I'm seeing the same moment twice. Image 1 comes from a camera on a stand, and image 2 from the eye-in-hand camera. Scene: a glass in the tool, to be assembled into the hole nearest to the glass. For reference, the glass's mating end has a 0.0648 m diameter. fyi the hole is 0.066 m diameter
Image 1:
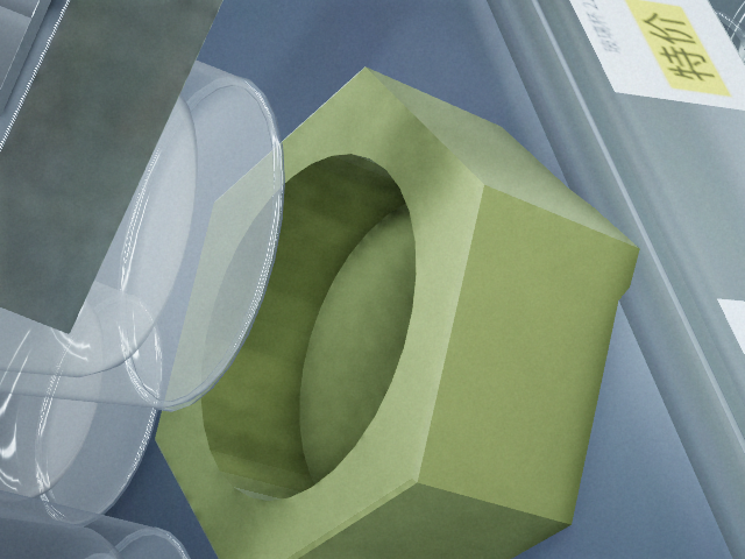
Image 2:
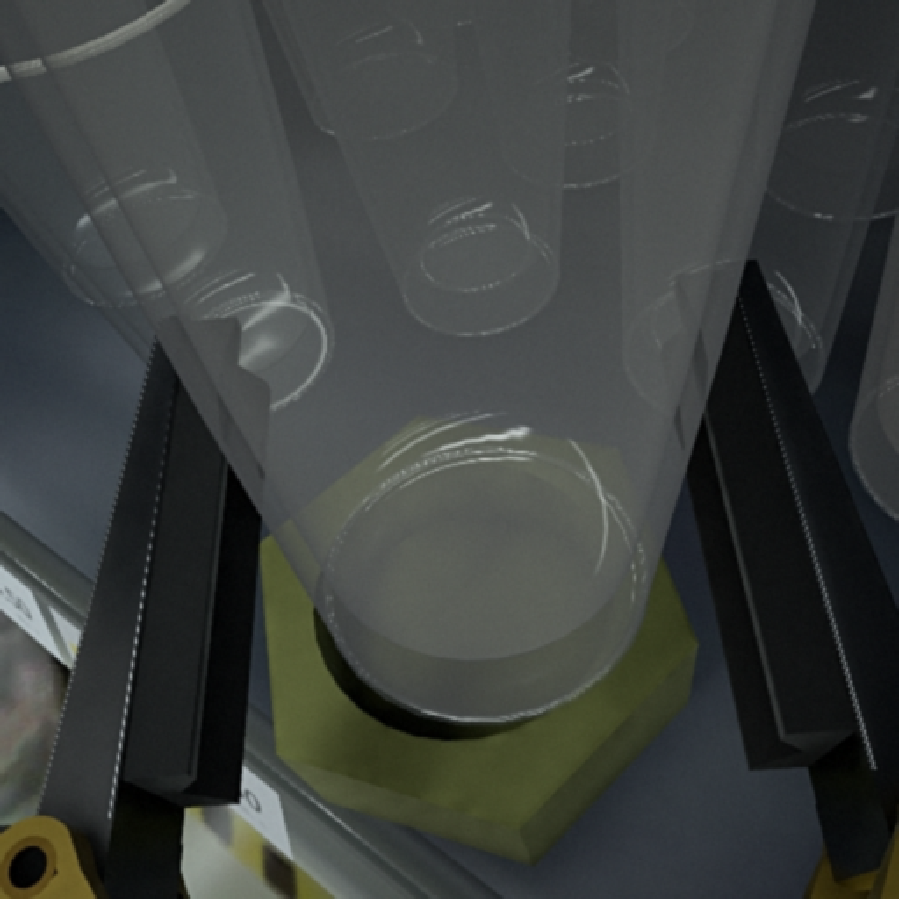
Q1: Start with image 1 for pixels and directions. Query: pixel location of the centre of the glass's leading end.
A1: [204, 244]
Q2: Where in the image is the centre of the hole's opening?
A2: [300, 324]
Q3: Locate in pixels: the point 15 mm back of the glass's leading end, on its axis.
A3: [129, 226]
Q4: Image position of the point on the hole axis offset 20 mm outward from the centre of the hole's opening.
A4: [211, 294]
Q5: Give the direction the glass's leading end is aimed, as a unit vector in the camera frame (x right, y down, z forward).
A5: [0.83, 0.21, 0.51]
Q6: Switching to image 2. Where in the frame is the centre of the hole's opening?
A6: [460, 588]
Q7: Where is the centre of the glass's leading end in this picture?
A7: [484, 574]
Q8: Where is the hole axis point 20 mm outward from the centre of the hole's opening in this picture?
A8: [445, 543]
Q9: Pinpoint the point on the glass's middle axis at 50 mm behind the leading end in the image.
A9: [461, 394]
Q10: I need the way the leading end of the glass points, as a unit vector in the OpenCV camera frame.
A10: [0.10, 0.65, 0.76]
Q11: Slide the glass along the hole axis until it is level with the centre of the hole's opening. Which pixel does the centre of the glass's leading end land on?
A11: [496, 618]
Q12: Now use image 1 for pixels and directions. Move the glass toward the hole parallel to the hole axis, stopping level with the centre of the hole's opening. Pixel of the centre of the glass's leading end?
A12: [294, 275]
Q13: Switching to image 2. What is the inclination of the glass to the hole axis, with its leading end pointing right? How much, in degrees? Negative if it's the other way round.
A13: -4.5
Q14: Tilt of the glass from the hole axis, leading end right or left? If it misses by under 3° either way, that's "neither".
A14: left
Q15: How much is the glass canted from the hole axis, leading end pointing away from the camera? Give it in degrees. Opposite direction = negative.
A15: -3.7
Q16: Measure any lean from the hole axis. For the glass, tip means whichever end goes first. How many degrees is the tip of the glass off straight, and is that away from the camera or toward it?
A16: 3.7°, toward the camera
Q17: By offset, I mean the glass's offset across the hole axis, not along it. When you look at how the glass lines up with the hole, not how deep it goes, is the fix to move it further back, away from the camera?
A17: Yes
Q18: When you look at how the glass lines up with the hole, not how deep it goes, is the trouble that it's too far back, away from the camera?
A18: No
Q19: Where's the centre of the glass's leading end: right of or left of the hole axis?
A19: right
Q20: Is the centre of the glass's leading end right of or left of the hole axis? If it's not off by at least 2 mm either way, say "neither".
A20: right
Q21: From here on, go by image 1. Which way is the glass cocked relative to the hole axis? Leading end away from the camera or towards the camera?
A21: towards
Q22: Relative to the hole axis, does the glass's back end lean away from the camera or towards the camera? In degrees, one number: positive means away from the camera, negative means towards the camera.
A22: 3.7
